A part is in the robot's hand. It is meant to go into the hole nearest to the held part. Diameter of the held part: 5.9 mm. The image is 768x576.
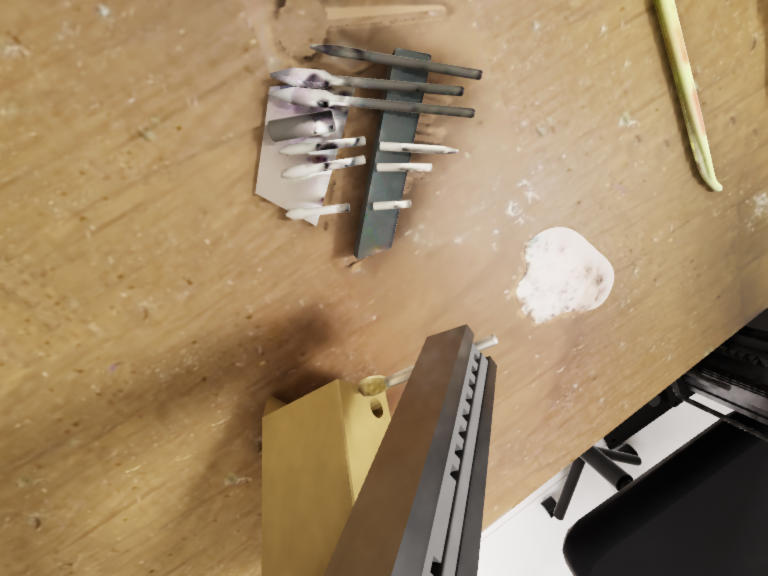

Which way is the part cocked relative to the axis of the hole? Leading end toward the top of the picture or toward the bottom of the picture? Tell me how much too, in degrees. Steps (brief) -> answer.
Leading end at [360, 390]
30 mm back along its center line: [442, 357]
If it were straight, that would be at [442, 350]
The difference has a component of 5.8 px toward the bottom of the picture
At about 3.79 px/mm, that's 5.8 / 3.79 = 1.5 mm
Its back end leans asin(1.5 / 30) = 3° that way, so its leading end points toward the top of the picture
Answer: up, 3°
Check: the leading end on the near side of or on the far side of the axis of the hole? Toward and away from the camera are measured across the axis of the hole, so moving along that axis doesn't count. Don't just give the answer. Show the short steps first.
Leading end at [360, 390], hole at [376, 407]
Gap along the axis ≈ 1.6 mm
Pushed straight in, it lands at [356, 391]
Its miss has a component of 12.8 px to the near side
Scale that way ≈ 1.79 px/mm
Offset = 12.8 / 1.79 = 7.2 mm
Answer: near side
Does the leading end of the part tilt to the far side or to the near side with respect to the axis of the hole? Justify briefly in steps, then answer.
If it were straight, the part would be seen about 55° from end-on
It's seen about 51° from end-on
Its back end leans 55 - 51 = 4° to the near side, so its leading end points to the far side
Answer: far side
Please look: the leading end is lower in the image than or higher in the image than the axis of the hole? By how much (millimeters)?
higher, 7.0 mm
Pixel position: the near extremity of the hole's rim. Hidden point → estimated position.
[371, 410]
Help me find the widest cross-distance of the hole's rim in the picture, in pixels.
21 px
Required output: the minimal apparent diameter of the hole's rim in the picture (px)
11 px
